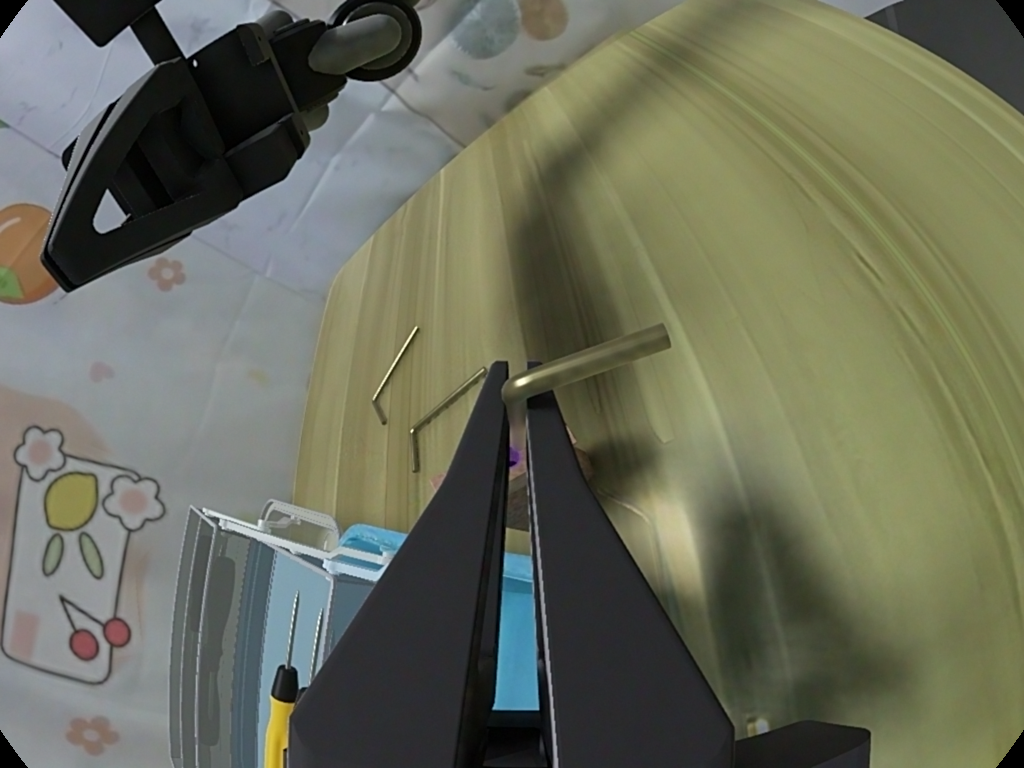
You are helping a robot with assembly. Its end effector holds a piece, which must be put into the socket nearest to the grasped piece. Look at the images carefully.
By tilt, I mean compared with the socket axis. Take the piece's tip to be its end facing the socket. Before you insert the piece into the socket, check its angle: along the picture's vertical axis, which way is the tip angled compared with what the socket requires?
Up
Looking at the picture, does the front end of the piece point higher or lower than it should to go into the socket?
higher
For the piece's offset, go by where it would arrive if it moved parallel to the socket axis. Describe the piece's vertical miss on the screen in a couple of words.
Too far up
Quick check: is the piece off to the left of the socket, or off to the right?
It's off to the right.
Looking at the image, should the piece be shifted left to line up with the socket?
Yes
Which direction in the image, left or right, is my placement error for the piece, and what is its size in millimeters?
Right, 4 mm
